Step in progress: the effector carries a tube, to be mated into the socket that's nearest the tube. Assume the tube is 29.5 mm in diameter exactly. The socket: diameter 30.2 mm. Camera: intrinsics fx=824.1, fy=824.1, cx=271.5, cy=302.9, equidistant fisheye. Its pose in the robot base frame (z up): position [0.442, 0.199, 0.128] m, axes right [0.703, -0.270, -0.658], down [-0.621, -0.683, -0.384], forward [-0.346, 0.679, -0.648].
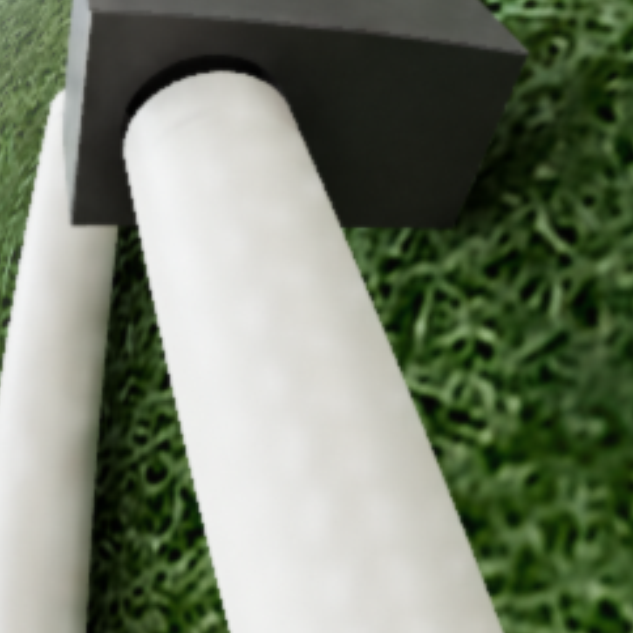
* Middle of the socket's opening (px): (206, 129)
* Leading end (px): (209, 141)
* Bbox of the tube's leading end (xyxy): [124, 70, 292, 203]
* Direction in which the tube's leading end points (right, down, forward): [-0.25, -0.77, 0.59]
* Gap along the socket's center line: 4.1 mm
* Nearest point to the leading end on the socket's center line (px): (210, 143)
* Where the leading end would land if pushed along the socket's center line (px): (205, 127)

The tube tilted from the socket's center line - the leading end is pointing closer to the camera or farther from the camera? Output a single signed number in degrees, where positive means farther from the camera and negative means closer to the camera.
-5.1

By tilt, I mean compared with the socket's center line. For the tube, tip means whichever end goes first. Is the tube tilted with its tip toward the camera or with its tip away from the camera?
It's tilted 5.1° with its tip toward the camera.

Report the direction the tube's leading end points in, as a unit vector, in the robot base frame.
[0.10, 0.99, 0.07]

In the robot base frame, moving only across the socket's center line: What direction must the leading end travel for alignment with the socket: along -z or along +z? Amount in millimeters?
0.5 mm -z

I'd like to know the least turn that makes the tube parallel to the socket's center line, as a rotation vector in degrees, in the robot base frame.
[-4, 0, 3]
